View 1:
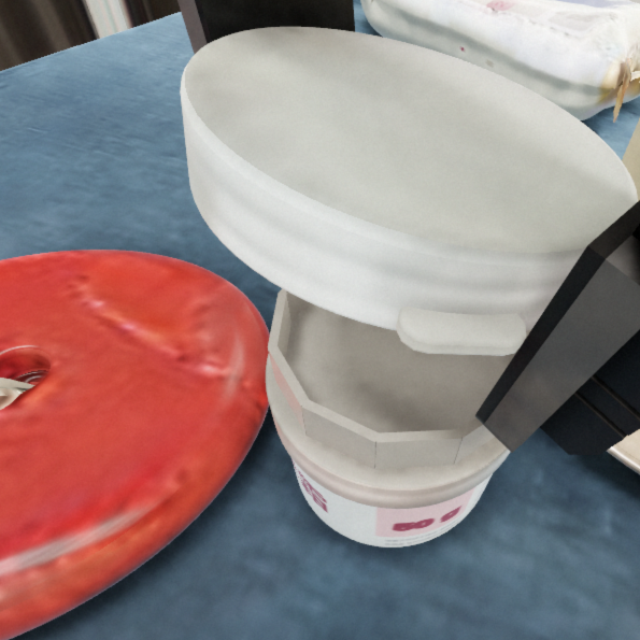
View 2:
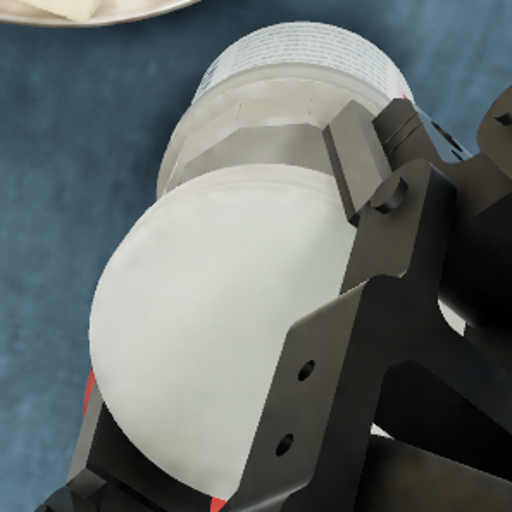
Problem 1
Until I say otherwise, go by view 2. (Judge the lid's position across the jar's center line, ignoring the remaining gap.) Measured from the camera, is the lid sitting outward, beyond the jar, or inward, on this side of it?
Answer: Outward

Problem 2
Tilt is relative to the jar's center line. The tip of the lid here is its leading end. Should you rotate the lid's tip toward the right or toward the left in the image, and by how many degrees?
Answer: Toward the left, 4.3°

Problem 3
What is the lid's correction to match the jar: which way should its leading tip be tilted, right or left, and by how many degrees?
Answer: Left, 4.3 degrees

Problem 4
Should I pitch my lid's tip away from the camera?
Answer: No.
